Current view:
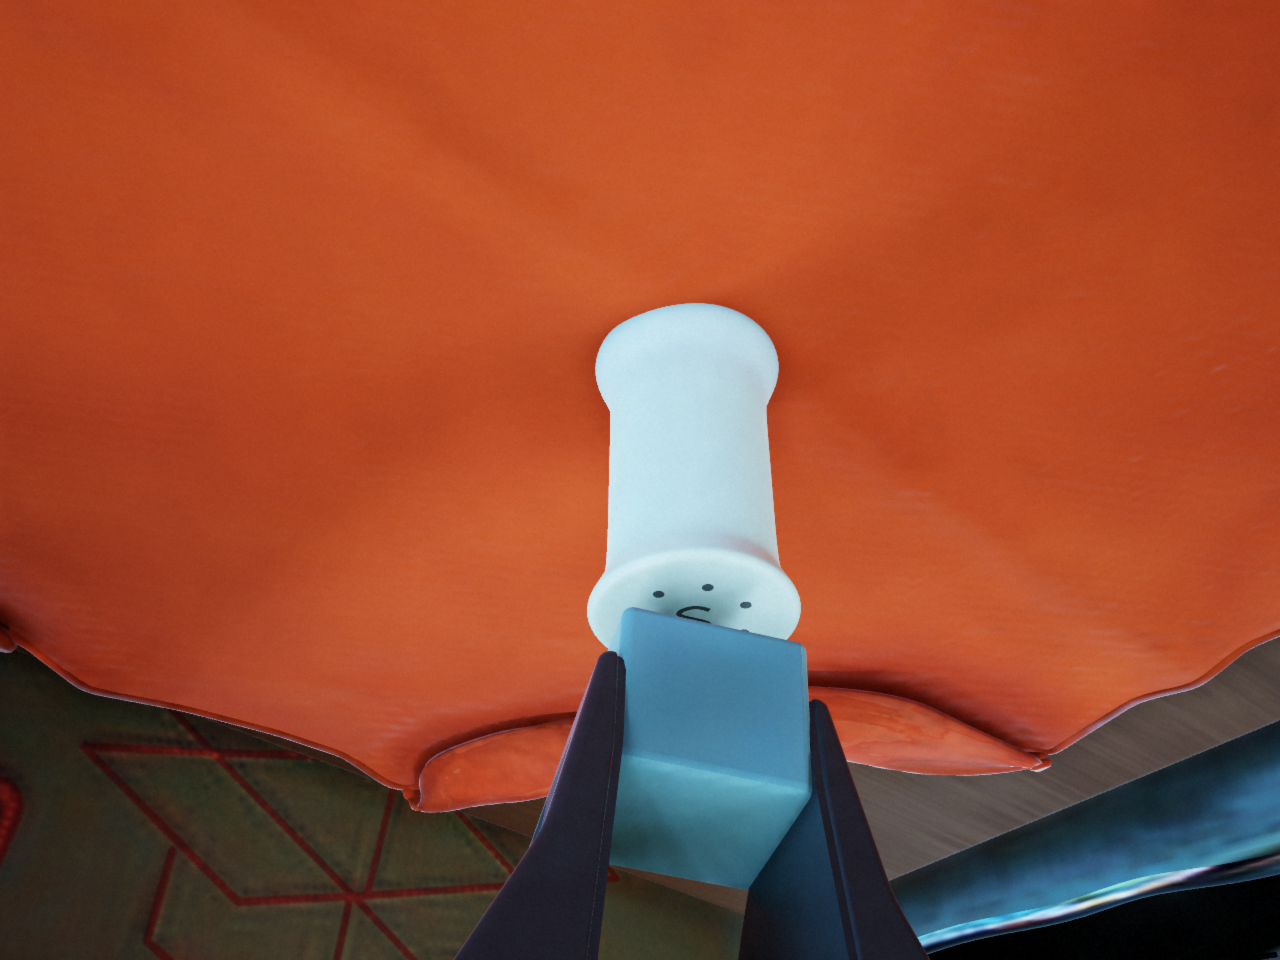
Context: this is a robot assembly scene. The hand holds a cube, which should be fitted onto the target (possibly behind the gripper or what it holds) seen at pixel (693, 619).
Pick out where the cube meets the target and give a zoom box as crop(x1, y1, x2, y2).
crop(460, 400, 930, 870)
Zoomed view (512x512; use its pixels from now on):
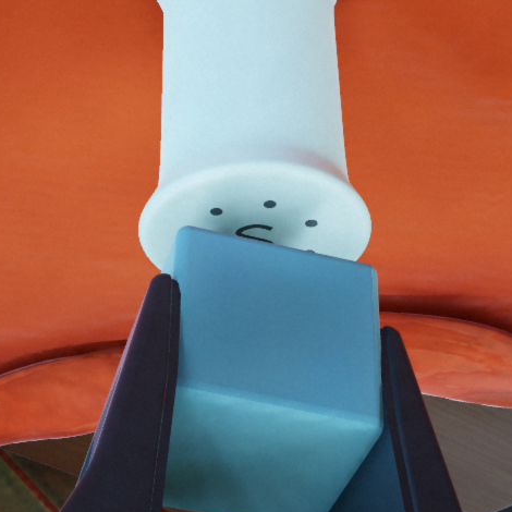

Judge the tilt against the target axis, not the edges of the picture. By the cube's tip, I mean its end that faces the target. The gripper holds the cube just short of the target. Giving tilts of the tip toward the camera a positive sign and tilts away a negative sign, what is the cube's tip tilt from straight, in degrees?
-7°

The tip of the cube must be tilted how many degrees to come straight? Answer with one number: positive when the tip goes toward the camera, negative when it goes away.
+7°

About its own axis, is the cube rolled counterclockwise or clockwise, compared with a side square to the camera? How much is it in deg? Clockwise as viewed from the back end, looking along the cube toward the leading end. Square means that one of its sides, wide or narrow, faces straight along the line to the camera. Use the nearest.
Clockwise, 15°

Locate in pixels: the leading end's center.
(252, 300)

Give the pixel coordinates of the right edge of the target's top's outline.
(372, 237)

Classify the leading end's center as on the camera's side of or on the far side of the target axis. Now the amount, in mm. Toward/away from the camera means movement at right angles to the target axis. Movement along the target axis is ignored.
Camera's side, 2.1 mm

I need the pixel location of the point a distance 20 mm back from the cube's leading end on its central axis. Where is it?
(248, 445)

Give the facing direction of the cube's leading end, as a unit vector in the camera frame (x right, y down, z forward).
[0.05, -0.68, 0.73]

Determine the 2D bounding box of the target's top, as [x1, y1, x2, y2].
[139, 170, 371, 300]

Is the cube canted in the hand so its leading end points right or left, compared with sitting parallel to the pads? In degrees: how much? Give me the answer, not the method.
0°

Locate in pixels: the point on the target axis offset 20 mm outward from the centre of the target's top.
(258, 382)

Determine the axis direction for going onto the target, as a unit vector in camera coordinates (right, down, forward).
[0.01, -0.77, 0.64]

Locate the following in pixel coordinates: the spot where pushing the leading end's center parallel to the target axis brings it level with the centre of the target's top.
(251, 230)

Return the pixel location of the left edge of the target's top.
(137, 241)

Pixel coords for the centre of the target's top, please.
(254, 239)

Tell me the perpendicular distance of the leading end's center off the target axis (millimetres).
2.1 mm
